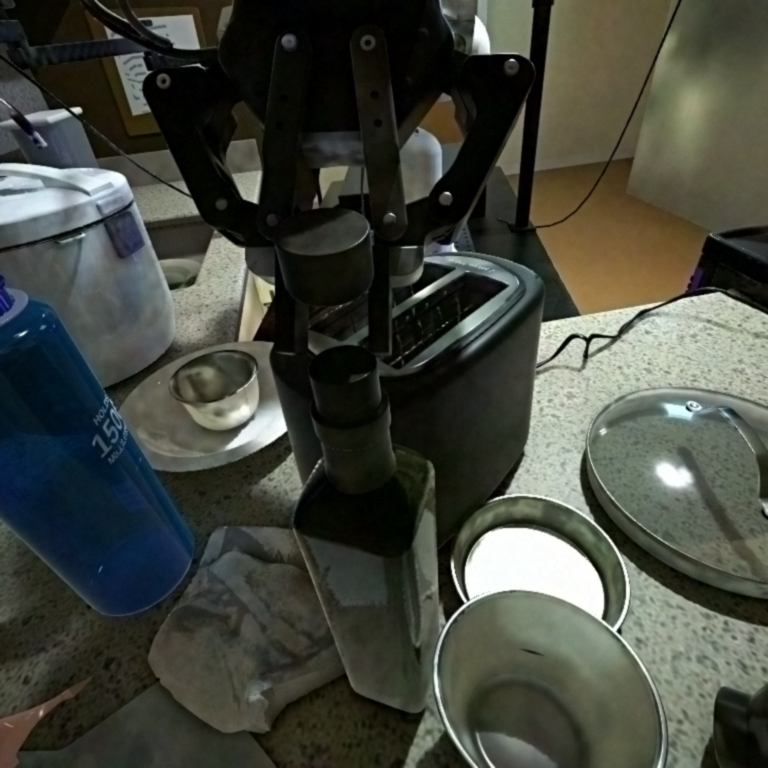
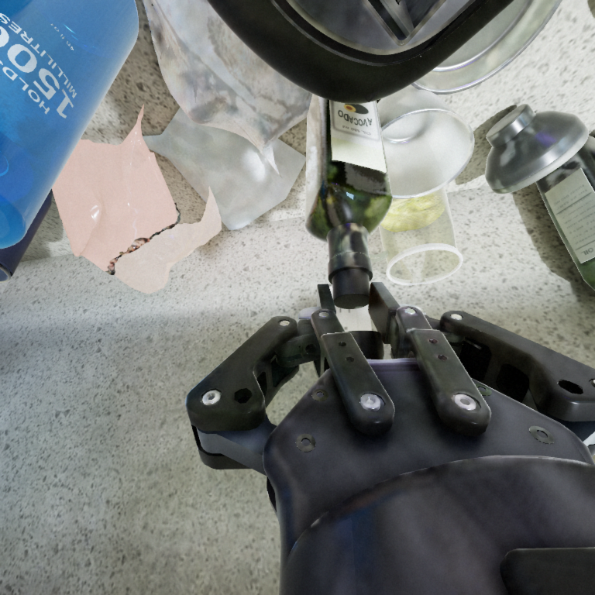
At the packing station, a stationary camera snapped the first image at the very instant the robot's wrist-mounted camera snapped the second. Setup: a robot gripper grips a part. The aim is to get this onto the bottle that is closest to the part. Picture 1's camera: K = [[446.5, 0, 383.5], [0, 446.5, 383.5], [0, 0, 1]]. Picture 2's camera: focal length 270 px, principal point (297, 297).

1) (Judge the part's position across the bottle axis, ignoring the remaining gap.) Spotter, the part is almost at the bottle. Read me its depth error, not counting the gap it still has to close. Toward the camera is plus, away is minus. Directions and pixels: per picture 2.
+12.0 mm

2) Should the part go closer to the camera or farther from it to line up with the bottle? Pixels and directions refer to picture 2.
Farther

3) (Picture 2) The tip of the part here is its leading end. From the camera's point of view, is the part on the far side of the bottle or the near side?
The near side

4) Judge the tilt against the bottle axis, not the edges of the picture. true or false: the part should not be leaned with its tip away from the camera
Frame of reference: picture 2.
false

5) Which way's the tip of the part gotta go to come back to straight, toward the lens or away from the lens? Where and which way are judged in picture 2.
Away
